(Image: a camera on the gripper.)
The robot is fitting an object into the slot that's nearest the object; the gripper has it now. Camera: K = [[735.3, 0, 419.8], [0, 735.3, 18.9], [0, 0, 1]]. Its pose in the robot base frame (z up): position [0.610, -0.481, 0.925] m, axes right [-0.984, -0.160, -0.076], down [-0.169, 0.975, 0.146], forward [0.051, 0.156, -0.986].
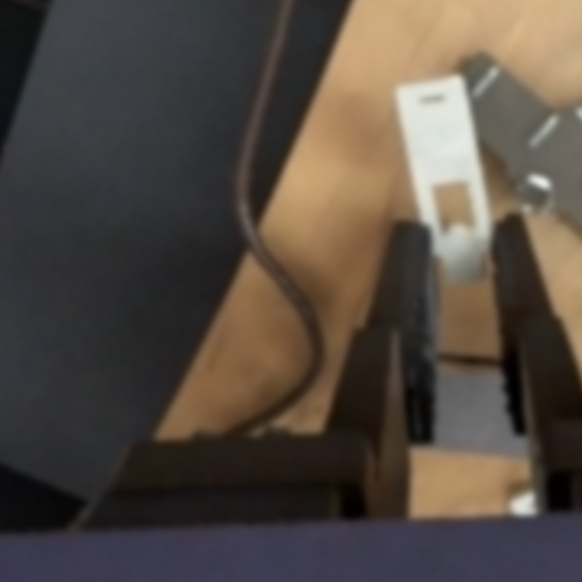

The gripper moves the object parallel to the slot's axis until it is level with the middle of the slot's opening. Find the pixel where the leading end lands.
x=463, y=342
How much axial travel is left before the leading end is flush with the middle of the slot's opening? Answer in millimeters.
12.7 mm
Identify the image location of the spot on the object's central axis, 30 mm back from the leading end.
x=437, y=129
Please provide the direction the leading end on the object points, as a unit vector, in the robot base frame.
[-0.34, 0.94, -0.02]
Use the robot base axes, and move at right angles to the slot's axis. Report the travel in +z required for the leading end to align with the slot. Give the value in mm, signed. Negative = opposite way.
5.5
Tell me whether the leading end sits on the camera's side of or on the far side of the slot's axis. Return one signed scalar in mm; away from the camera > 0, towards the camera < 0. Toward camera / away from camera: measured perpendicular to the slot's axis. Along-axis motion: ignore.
5.5
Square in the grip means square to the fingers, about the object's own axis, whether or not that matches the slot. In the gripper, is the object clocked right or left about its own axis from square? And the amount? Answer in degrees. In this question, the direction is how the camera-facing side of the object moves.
Left, 8.4°
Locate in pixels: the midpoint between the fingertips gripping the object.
x=461, y=255
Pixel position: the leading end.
x=467, y=280
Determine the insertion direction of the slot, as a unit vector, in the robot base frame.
[-0.11, 0.99, 0.00]
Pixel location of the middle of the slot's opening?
x=466, y=359
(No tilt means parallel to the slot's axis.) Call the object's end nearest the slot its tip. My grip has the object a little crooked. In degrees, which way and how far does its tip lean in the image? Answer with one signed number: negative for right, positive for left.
-13.5°
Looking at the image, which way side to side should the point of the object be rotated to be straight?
Left
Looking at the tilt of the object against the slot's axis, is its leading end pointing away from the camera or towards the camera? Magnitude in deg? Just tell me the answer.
Away, 1.5°
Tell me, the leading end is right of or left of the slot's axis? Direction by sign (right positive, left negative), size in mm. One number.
-0.7
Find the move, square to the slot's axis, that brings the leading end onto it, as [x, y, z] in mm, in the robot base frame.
[-0.5, -0.1, 5.5]
